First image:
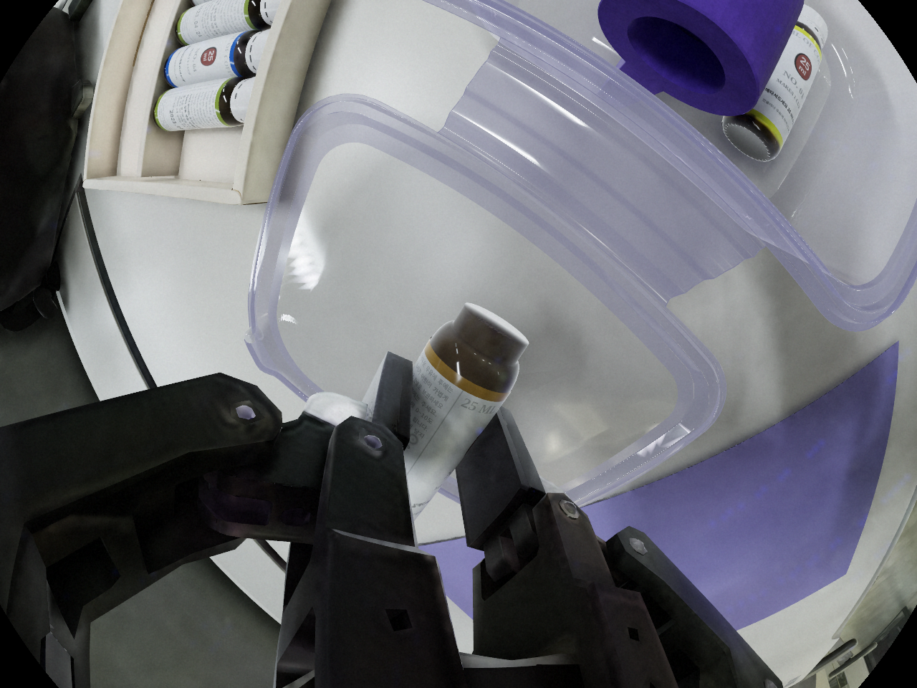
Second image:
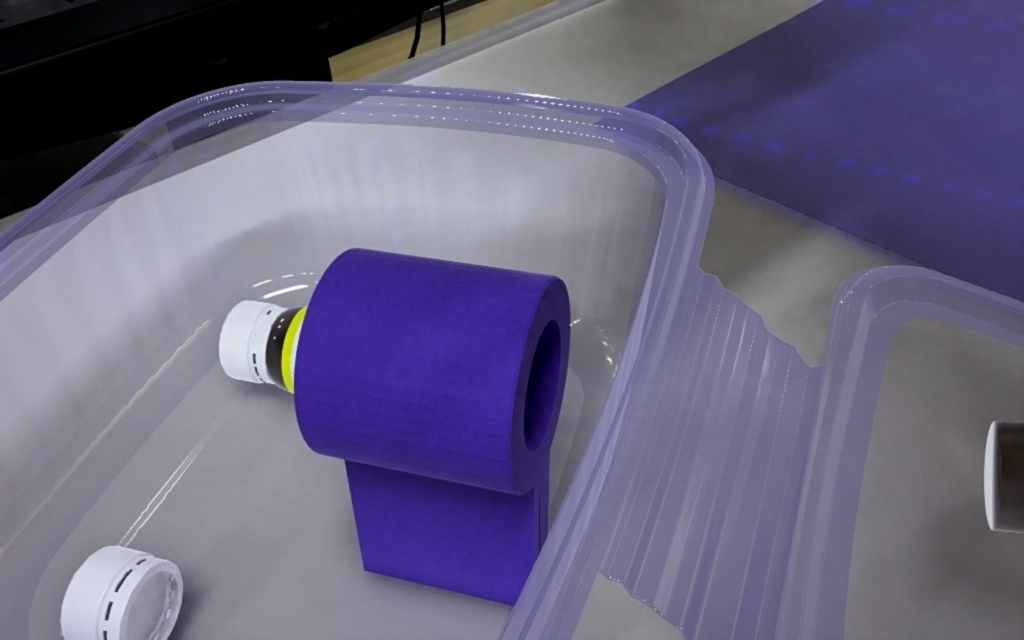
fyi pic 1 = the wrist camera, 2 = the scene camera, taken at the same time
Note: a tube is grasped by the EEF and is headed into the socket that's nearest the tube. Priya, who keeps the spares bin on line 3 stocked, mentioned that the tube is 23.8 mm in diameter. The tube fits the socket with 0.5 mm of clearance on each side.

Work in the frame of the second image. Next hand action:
Swing the tube's back end 6° toward the bottom of the picture and 3° further from the camera, pivoting on its leading end. Move the tube 1.8 mm toward the top of the picture and 2.7 mm nearer to the camera. Then guide it straight in.
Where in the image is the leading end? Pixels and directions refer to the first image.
(497, 323)
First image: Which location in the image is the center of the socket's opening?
(675, 56)
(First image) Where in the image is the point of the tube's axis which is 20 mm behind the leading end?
(455, 388)
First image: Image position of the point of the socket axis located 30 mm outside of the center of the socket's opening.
(612, 151)
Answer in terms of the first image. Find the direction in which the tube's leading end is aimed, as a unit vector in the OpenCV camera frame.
[0.50, -0.81, -0.30]
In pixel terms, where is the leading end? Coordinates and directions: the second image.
(993, 475)
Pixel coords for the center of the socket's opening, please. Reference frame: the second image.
(543, 385)
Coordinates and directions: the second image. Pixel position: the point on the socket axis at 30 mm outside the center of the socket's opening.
(707, 414)
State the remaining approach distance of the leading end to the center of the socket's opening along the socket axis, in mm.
77.3 mm
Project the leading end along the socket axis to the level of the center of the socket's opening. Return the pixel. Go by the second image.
(544, 396)
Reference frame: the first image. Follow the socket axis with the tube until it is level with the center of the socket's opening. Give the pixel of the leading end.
(673, 63)
